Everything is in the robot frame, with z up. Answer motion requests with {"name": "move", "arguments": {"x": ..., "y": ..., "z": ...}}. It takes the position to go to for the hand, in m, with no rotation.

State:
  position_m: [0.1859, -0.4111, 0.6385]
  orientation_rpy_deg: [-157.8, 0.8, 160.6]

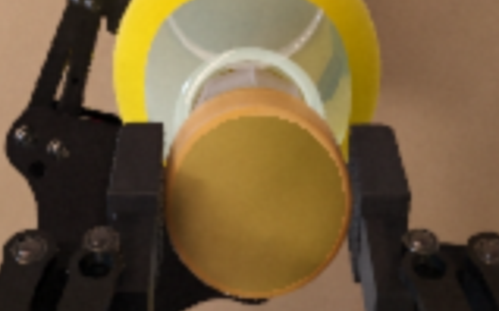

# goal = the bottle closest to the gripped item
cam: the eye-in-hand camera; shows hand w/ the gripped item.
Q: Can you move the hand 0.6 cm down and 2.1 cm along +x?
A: {"name": "move", "arguments": {"x": 0.2069, "y": -0.4111, "z": 0.6325}}
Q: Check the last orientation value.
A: [-157.8, 0.8, 160.6]
